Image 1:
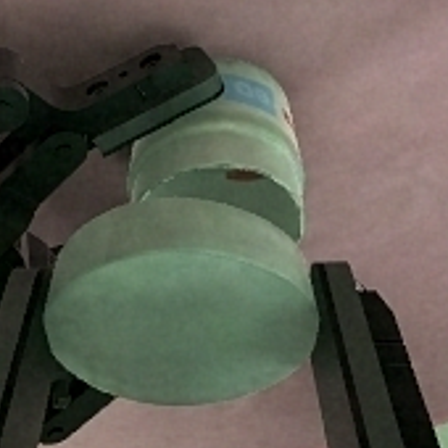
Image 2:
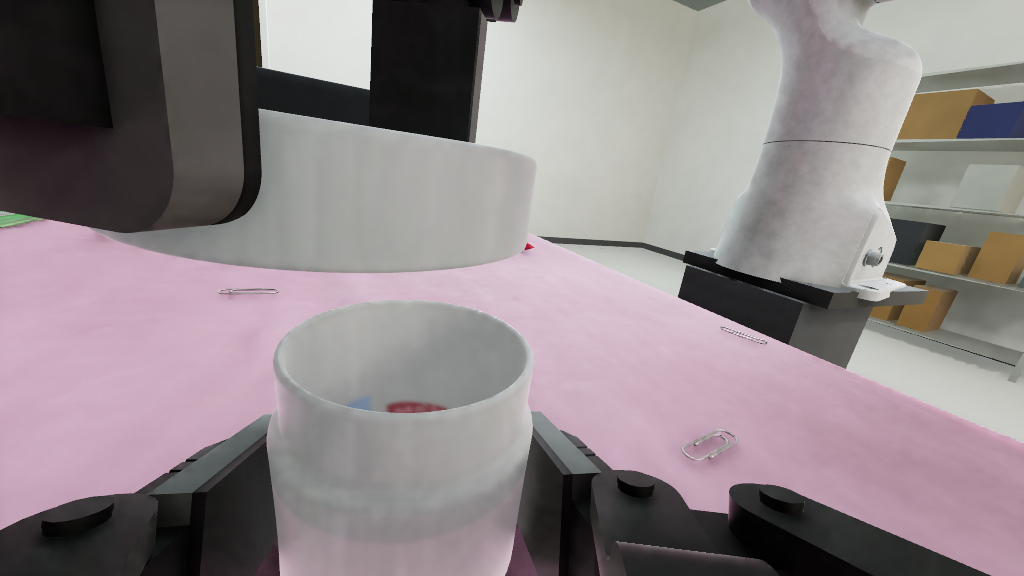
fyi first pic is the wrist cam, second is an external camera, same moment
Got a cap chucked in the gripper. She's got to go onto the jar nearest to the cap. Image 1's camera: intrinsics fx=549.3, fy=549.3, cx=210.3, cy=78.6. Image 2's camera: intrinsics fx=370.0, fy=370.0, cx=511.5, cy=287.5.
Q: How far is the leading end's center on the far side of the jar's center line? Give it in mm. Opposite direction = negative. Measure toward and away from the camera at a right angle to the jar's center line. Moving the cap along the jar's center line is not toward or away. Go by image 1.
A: -7.9
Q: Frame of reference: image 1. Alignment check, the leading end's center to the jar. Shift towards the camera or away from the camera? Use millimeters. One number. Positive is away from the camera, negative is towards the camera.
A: +7.9
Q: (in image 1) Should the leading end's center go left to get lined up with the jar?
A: no
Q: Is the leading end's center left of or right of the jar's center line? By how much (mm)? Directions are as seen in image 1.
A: left, 8.0 mm
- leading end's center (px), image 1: [182, 281]
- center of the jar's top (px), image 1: [216, 229]
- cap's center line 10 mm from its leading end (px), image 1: [180, 324]
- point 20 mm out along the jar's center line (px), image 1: [217, 297]
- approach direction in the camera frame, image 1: [-0.01, -0.55, 0.83]
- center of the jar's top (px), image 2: [413, 340]
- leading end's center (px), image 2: [350, 225]
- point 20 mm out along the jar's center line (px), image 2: [419, 235]
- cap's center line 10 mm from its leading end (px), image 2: [351, 156]
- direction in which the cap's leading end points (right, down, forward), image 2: [-0.14, 0.95, 0.28]
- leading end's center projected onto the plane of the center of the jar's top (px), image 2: [349, 350]
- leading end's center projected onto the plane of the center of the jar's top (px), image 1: [184, 207]
